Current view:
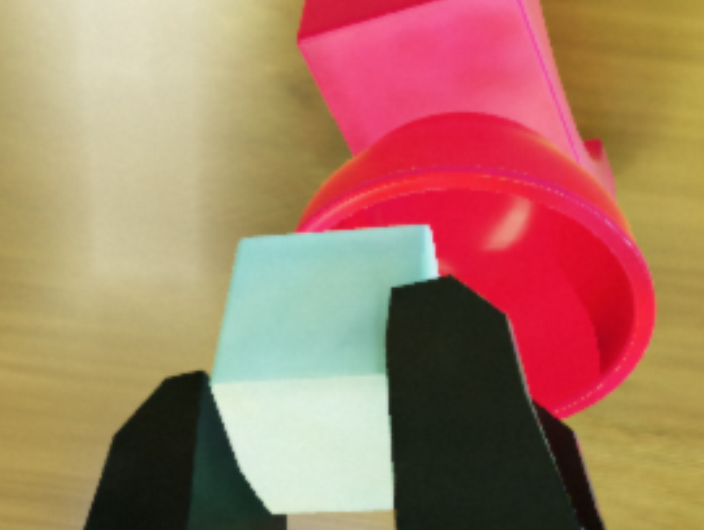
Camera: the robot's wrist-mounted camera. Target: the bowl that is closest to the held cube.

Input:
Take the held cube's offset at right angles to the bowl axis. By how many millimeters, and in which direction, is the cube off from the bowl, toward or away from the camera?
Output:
2.7 mm toward the camera

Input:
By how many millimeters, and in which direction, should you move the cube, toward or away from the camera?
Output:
2.7 mm away from the camera

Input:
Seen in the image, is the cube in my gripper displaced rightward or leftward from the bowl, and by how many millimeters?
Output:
Leftward, 13.8 mm

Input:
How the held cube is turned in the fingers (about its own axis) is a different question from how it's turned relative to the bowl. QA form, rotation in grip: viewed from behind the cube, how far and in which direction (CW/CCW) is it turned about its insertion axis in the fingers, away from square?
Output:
12° CW

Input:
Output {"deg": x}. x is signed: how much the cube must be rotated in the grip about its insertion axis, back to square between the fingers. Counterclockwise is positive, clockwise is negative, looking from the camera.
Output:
{"deg": 12}

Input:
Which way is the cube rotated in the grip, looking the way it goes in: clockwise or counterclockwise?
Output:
clockwise
